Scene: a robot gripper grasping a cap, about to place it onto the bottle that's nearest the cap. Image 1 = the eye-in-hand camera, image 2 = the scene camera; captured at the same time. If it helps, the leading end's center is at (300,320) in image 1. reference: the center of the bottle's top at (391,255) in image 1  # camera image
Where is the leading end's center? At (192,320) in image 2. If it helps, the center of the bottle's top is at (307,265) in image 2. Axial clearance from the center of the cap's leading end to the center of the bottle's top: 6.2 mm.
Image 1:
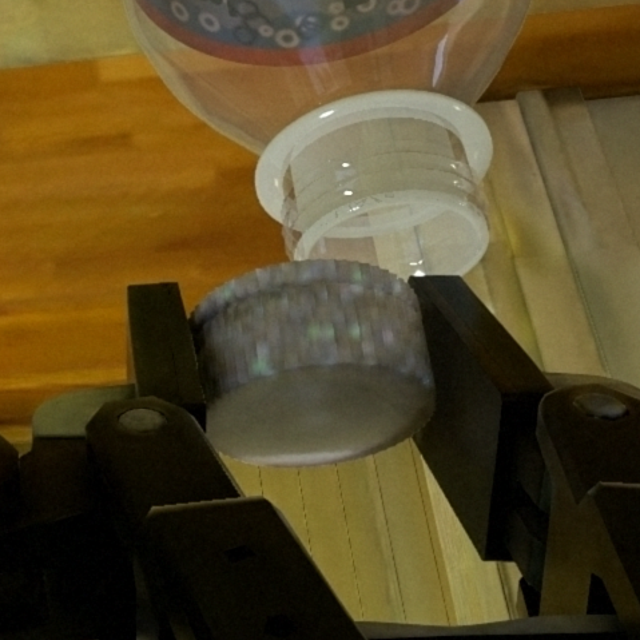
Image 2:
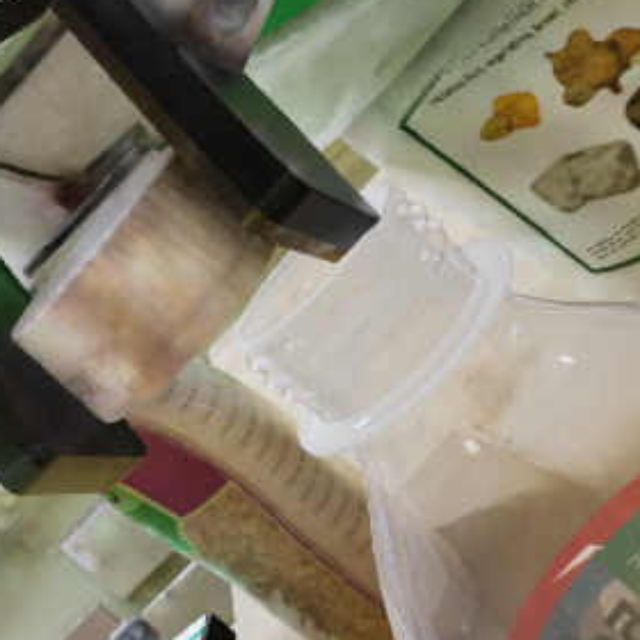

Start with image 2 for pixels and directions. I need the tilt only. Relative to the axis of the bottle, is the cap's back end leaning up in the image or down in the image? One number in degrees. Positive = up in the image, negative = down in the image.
0
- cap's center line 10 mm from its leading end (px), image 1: (311,387)
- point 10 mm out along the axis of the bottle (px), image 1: (406,320)
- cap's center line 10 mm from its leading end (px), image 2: (125,262)
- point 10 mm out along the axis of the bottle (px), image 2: (241,208)
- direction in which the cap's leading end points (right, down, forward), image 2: [0.76, 0.64, 0.07]
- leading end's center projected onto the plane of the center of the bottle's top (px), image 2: (233,355)
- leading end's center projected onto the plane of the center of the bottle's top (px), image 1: (293,280)
